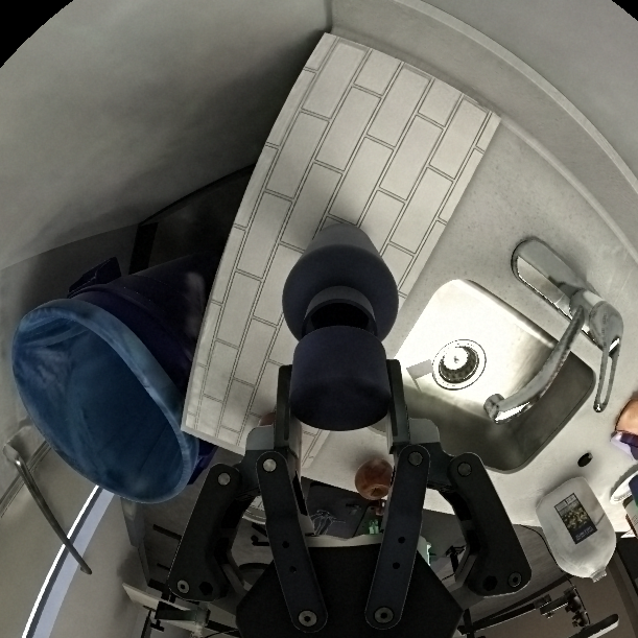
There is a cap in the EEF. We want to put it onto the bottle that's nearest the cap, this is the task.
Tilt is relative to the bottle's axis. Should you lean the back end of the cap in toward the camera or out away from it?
toward
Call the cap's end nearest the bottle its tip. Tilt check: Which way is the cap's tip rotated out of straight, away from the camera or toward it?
The tip is rotated 20° toward the camera.
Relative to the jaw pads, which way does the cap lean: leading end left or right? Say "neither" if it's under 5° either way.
neither
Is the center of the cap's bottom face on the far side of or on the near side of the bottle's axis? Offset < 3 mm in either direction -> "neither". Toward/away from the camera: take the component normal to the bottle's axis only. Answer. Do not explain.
Far side
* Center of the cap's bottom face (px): (339, 357)
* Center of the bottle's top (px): (339, 334)
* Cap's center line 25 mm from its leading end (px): (340, 404)
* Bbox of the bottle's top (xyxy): [301, 298, 377, 367]
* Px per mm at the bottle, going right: 2.1
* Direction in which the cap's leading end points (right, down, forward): [-0.02, -0.77, 0.64]
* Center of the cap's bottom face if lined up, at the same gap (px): (339, 344)
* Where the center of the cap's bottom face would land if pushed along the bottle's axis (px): (340, 347)
